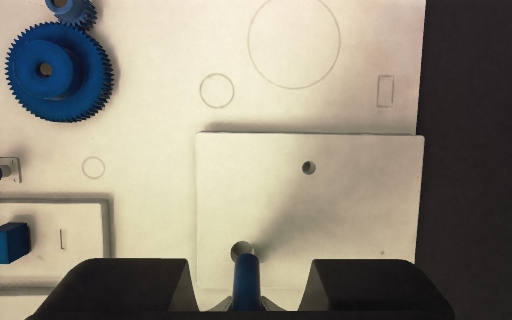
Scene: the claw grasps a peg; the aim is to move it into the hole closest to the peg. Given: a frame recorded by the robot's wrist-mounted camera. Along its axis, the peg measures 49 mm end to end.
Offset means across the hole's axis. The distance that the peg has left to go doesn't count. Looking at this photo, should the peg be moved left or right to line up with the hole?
It should be moved left.

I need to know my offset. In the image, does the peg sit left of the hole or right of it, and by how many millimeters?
Right of it, 4 mm

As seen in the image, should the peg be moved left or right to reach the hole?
Left

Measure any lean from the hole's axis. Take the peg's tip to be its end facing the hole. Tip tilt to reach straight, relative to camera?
14° away from the camera.

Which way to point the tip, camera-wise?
Away from the camera.

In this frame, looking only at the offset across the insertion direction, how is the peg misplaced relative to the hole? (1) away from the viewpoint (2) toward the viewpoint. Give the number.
1
